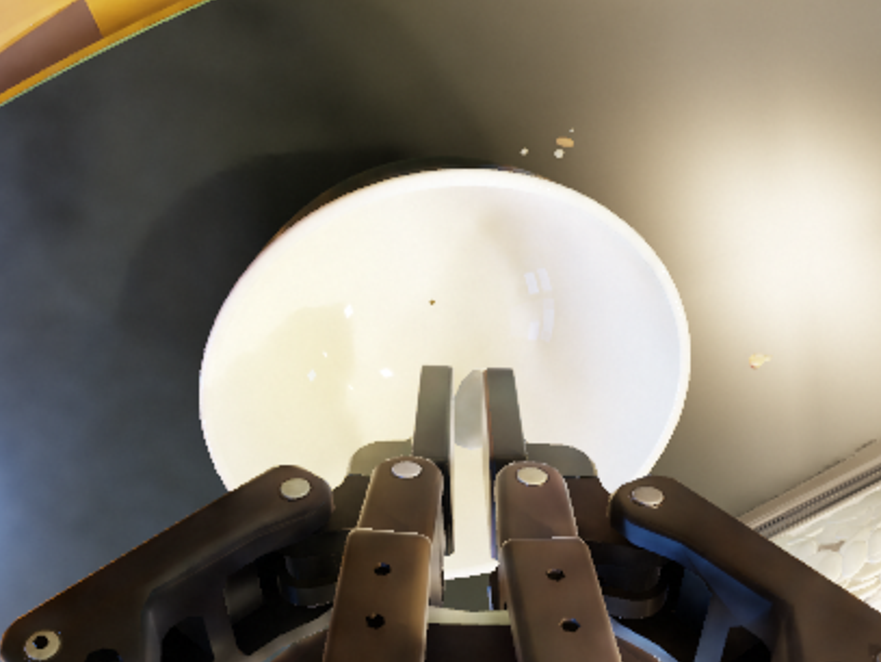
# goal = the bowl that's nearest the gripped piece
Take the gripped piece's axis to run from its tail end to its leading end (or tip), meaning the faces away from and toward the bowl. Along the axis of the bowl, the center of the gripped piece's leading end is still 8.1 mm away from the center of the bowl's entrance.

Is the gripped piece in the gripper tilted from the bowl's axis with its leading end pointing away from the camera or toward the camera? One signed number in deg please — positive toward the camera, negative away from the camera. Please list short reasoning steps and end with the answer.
If it were straight, the gripped piece would be seen about 38° from end-on
It's seen about 33° from end-on
Its tail end leans 38 - 33 = 5° toward the camera, so its leading end points away from the camera
Final answer: -5
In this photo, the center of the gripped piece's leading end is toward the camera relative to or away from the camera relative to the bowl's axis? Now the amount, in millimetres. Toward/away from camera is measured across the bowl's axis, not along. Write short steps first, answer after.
Leading end at [475, 406], bowl at [453, 412]
Gap along the axis ≈ 8.1 mm
Pushed straight in, it lands at [469, 384]
Its miss has a component of 22.7 px toward the camera
Scale that way ≈ 3.53 px/mm
Offset = 22.7 / 3.53 = 6.4 mm
Final answer: 6.4 mm toward
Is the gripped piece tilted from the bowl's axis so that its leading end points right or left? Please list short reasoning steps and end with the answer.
Leading end at [475, 406]
10 mm back along its center line: [479, 432]
If it were straight, that would be at [483, 435]
The difference has a component of 3.2 px left
At about 4.87 px/mm, that's 3.2 / 4.87 = 0.7 mm
Its tail end leans asin(0.7 / 10) = 4° that way, so its leading end points right
Final answer: right
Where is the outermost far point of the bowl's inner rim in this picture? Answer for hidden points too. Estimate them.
[497, 564]
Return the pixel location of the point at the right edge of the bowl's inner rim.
[681, 351]
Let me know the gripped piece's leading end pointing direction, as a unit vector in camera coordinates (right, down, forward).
[-0.13, -0.54, 0.83]
